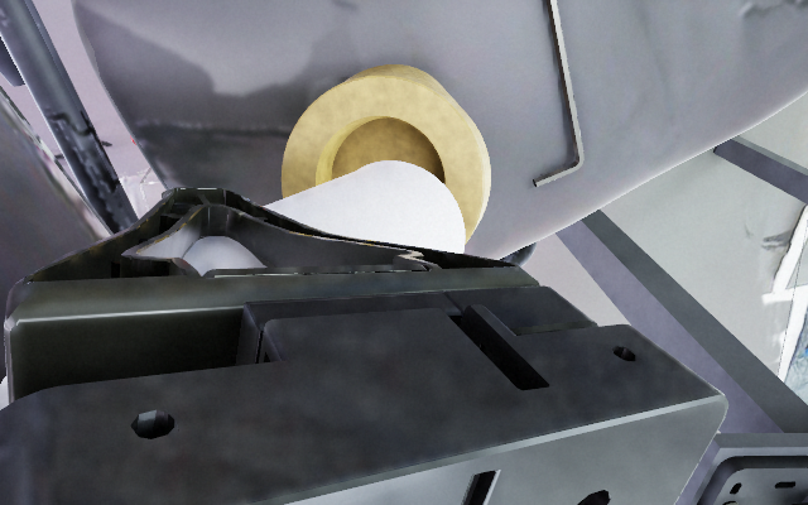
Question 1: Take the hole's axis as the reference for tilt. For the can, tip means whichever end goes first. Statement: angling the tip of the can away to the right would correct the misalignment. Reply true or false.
false
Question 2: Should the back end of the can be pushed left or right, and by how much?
Right, 10°
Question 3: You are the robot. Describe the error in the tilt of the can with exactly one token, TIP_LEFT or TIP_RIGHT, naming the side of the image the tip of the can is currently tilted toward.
TIP_RIGHT
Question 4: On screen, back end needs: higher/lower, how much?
Higher, 7°
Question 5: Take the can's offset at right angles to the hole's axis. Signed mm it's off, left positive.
-11.8 mm
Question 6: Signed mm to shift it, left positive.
11.8 mm
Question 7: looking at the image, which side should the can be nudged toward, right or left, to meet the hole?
left
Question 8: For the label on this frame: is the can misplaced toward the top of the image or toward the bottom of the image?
Bottom
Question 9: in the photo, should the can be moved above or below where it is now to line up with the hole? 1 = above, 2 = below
1
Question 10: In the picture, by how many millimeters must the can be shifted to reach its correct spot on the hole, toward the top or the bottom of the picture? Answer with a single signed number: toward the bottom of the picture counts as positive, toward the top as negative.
-15.3 mm
